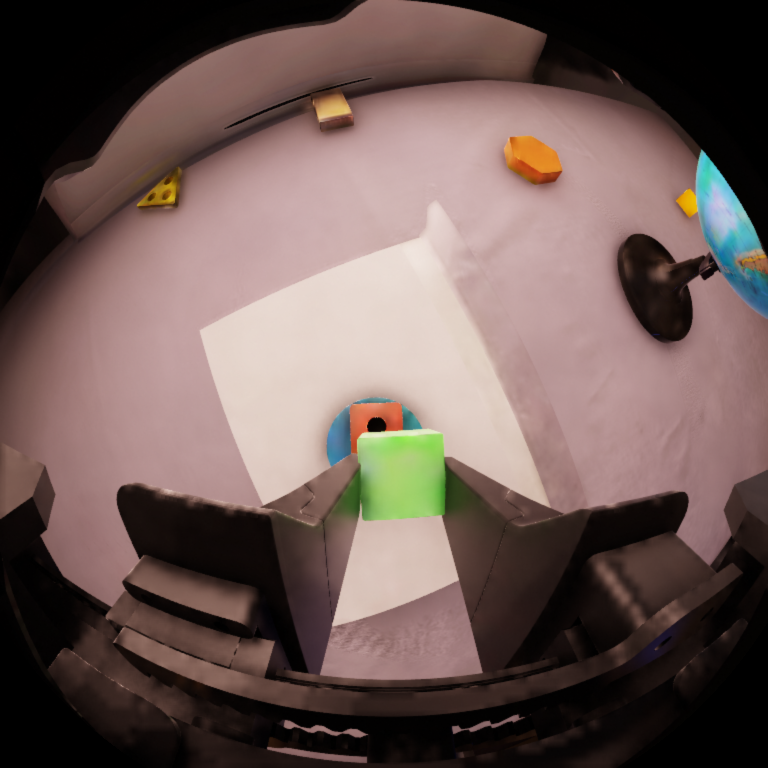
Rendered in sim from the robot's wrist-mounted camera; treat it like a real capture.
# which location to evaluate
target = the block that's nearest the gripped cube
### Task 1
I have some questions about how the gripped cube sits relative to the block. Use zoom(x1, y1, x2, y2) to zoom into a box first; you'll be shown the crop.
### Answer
zoom(300, 310, 520, 530)
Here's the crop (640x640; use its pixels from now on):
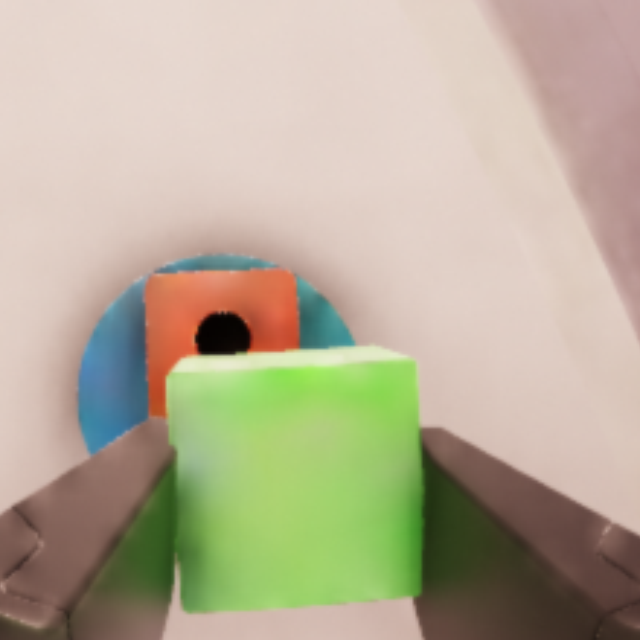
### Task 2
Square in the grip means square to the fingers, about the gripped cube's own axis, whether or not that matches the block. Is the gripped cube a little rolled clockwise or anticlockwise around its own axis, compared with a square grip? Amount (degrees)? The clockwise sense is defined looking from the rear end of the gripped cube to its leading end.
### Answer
6° anticlockwise
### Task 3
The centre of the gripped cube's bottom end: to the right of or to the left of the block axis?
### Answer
right
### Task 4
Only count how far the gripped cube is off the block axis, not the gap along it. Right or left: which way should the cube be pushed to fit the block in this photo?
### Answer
It should be pushed to the left.
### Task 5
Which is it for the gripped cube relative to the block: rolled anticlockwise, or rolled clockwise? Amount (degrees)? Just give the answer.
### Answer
1° anticlockwise
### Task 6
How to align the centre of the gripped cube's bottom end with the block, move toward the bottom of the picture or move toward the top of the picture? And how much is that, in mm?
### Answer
4.4 mm up
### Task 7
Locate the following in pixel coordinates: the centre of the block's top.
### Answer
x=224, y=399
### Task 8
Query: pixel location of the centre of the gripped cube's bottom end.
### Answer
x=284, y=449
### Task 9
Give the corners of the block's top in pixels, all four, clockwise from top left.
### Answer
x=142, y=273, x=296, y=267, x=307, y=522, x=153, y=528
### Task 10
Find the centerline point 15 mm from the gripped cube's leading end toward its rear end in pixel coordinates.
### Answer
x=291, y=470
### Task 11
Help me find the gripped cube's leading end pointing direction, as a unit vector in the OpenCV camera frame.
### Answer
[-0.01, 0.09, 1.00]
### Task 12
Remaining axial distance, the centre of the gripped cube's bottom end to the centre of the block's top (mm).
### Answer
Can't tell exactly when looking along the axis: probably 27 to 43 mm. A side view would help.
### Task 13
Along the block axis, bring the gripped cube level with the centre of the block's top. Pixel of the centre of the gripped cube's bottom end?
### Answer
x=273, y=425
